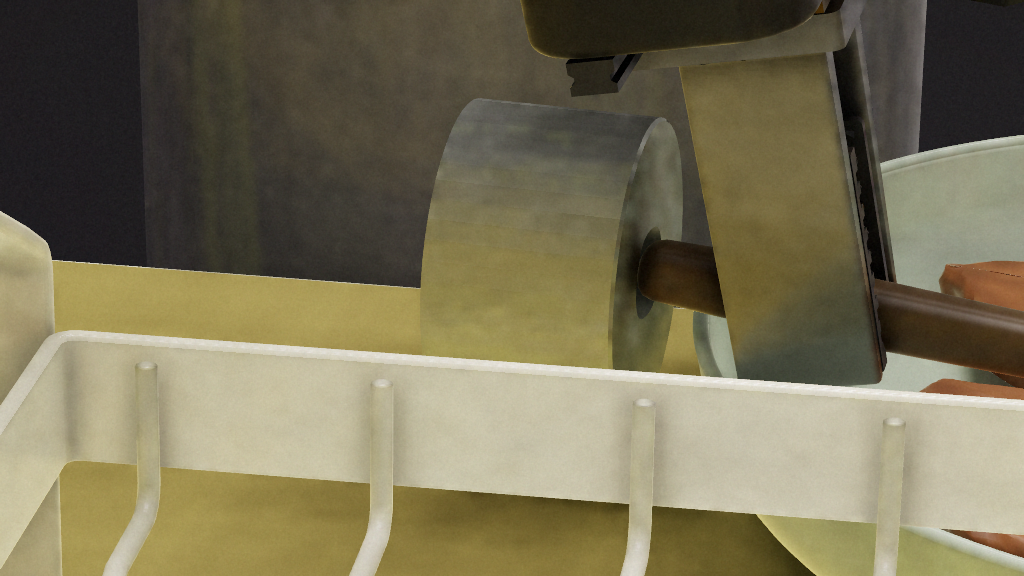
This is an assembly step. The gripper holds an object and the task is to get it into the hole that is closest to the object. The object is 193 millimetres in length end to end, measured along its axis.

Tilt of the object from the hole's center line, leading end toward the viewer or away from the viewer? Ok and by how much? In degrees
3 degrees toward
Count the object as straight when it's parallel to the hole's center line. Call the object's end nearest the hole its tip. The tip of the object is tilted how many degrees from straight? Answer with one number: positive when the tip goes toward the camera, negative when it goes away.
+3°
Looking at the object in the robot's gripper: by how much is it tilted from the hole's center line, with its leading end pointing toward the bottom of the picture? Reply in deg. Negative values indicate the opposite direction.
-4
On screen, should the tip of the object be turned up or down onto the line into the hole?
down
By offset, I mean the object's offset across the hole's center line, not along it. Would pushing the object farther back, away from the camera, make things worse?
No
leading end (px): (641, 266)
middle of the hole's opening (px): (648, 272)
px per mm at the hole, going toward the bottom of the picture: 5.9
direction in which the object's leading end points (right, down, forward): [-0.96, -0.19, 0.19]
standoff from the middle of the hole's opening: 0.5 mm
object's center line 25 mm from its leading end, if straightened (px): (787, 283)
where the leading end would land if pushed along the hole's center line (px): (638, 266)
